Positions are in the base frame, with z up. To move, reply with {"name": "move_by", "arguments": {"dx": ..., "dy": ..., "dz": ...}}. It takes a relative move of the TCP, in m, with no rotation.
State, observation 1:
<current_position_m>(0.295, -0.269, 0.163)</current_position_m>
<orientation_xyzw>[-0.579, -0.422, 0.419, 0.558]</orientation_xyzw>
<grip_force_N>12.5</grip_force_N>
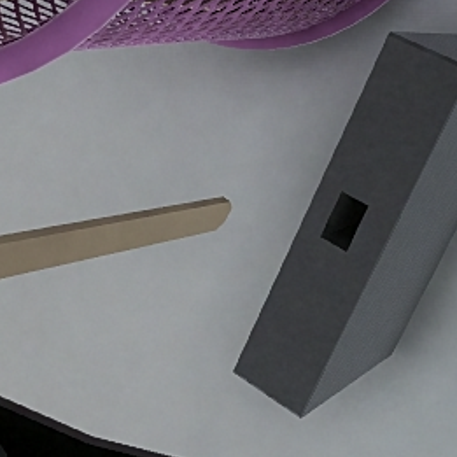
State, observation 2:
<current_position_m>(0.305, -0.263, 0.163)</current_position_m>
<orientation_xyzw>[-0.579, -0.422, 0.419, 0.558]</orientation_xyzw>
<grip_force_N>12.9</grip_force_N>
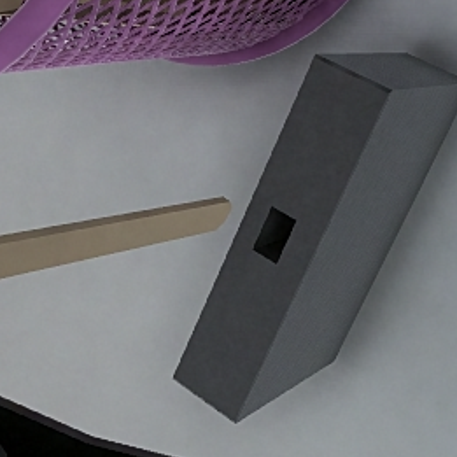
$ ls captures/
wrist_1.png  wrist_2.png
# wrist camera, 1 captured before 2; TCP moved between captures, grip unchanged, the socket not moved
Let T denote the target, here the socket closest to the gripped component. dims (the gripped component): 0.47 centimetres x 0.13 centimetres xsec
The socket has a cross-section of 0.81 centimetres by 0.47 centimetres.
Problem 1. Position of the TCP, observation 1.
(0.295, -0.269, 0.163)

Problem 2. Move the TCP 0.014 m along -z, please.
{"name": "move_by", "arguments": {"dx": 0.000, "dy": 0.000, "dz": -0.014}}
